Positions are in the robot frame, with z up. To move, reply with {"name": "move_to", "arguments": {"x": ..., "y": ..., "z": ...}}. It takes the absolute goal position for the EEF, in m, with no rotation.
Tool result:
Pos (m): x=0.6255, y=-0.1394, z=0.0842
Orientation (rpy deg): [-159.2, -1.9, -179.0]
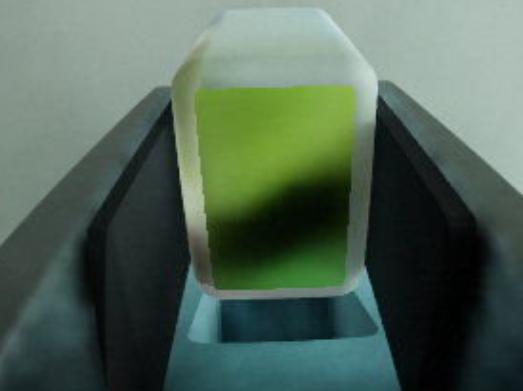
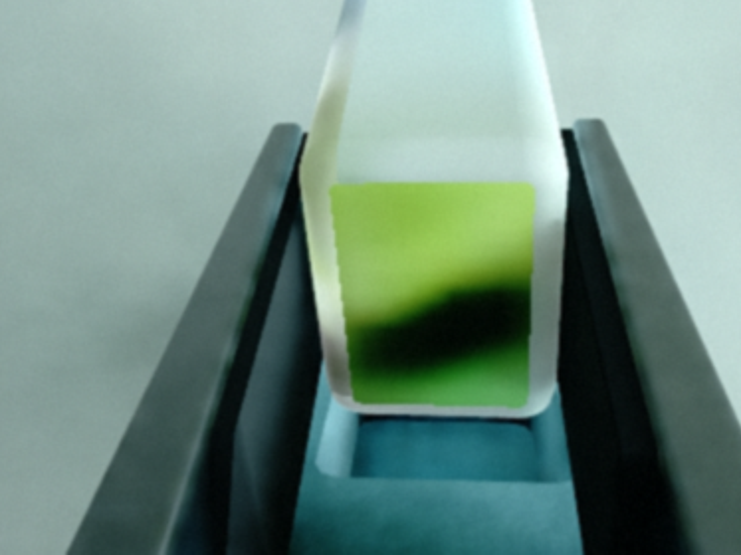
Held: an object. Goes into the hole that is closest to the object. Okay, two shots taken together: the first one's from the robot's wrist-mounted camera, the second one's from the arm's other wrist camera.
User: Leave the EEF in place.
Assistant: {"name": "move_to", "arguments": {"x": 0.6255, "y": -0.1394, "z": 0.0842}}
